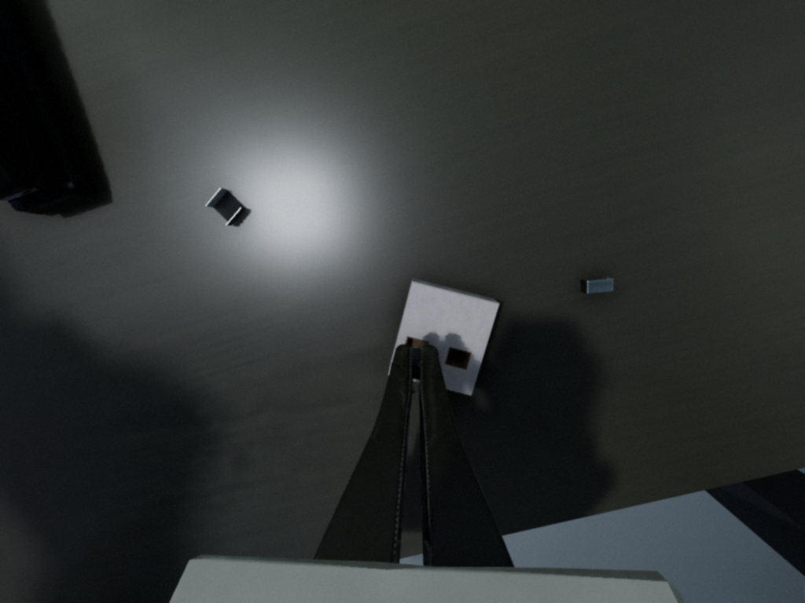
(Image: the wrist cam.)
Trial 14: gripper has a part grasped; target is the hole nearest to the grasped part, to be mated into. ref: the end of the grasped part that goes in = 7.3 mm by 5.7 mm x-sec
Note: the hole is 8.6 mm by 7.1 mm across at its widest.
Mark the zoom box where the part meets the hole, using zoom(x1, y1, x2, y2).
zoom(350, 300, 450, 400)
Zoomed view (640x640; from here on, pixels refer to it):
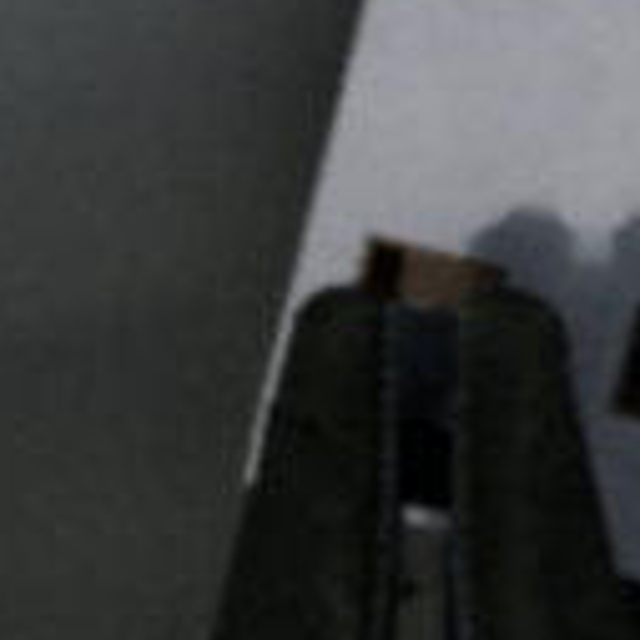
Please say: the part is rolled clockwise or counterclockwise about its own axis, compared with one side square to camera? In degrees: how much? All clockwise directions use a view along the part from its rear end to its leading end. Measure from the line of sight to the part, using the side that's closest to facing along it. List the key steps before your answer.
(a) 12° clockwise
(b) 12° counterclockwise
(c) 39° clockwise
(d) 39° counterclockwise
Across its leading end, its midline runs from [365, 331] to [485, 356]
Square to the camera, that would run from [364, 342] to [487, 345]
So it's rolled about 12° clockwise
Answer: a
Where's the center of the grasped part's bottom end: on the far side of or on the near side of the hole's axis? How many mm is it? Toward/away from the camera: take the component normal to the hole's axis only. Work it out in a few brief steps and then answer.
Leading end at [425, 343], hole at [423, 306]
Gap along the axis ≈ 17.9 mm
Pushed straight in, it lands at [425, 260]
Its miss has a component of 46.5 px to the near side
Scale that way ≈ 14.31 px/mm
Offset = 46.5 / 14.31 = 3.2 mm
Answer: 3.2 mm to the near side
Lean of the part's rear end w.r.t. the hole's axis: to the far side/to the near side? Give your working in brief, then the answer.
If it were straight, the part would be seen about 18° from end-on
It's seen about 33° from end-on
Its rear end leans 33 - 18 = 15° to the far side, so its leading end points to the near side
Answer: far side
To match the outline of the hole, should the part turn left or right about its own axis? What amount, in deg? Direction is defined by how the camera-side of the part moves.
1° right
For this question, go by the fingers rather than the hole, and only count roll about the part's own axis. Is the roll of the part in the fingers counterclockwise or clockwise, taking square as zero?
clockwise
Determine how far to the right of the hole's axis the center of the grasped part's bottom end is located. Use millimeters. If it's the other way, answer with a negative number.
0.1
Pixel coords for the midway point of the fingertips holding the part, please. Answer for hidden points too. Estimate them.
[427, 331]
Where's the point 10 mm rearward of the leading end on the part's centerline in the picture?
[423, 442]
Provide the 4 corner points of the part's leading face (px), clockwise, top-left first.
[375, 293], [496, 318], [474, 393], [356, 368]
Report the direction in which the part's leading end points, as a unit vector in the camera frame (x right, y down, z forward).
[0.04, -0.42, 0.91]
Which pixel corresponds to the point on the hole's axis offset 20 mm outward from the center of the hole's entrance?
[424, 407]
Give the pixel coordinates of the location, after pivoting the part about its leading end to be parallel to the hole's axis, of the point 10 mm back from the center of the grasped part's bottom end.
[426, 400]
